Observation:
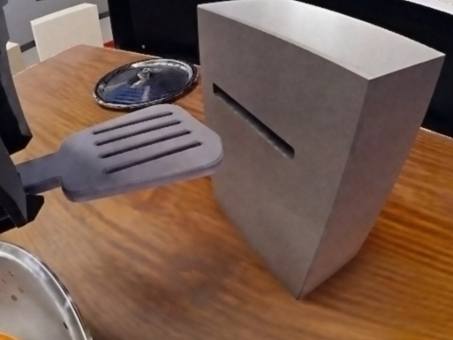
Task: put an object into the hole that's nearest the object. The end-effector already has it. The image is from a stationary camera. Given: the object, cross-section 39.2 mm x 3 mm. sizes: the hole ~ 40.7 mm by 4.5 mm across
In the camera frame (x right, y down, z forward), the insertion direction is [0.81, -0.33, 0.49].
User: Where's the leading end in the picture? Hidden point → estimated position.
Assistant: x=203, y=125

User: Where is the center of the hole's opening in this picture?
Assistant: x=246, y=116

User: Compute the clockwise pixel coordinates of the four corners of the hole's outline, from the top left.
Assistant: x=212, y=81, x=295, y=149, x=292, y=164, x=213, y=94

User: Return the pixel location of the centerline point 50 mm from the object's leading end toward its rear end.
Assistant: x=27, y=177

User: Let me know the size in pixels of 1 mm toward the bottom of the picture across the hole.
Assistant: 3.6

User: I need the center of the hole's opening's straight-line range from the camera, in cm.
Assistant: 7.7 cm

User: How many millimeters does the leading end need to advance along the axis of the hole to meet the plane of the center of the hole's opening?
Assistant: 10.6 mm

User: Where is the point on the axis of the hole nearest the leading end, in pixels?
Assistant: x=212, y=128

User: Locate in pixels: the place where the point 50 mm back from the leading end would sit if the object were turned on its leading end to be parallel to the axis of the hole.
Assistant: x=35, y=189

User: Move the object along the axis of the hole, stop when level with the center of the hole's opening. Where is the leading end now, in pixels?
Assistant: x=236, y=114

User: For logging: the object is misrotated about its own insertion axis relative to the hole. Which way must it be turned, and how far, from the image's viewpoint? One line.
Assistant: clockwise 6 degrees

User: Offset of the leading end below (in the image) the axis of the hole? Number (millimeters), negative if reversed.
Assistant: -1.4

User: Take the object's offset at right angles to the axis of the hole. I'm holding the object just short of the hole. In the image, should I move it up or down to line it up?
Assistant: down

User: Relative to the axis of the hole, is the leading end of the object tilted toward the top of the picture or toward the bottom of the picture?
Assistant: down

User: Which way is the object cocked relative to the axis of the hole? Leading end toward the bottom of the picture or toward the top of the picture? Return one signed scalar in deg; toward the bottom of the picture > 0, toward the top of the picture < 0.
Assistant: 4

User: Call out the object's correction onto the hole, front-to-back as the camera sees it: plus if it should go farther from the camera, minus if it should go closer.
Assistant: -5.9 mm

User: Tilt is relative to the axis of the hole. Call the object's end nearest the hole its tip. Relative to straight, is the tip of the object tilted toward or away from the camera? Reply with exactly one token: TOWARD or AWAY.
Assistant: AWAY

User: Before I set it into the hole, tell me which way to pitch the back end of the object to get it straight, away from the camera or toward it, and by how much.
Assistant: Away from the camera by 4°

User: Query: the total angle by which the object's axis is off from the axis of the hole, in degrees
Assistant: 6 degrees
